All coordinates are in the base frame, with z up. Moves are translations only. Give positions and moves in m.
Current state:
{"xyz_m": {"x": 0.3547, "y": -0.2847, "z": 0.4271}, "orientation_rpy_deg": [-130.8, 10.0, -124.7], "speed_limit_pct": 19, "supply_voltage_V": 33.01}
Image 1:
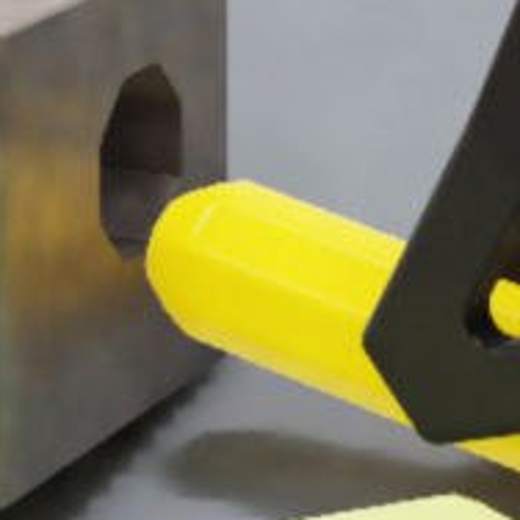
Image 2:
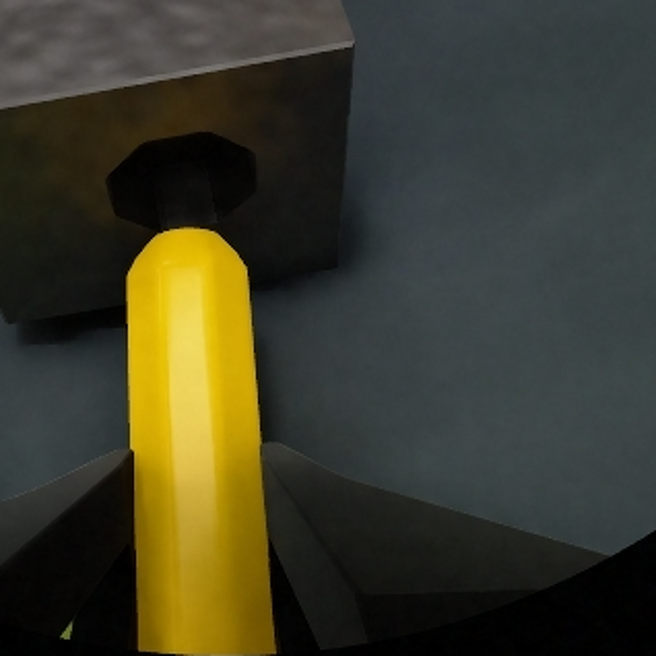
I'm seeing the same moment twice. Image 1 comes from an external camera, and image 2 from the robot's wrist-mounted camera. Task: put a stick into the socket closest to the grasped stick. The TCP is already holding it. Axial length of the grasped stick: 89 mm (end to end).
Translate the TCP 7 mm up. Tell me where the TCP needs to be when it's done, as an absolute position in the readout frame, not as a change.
{"x": 0.3547, "y": -0.2847, "z": 0.4341}
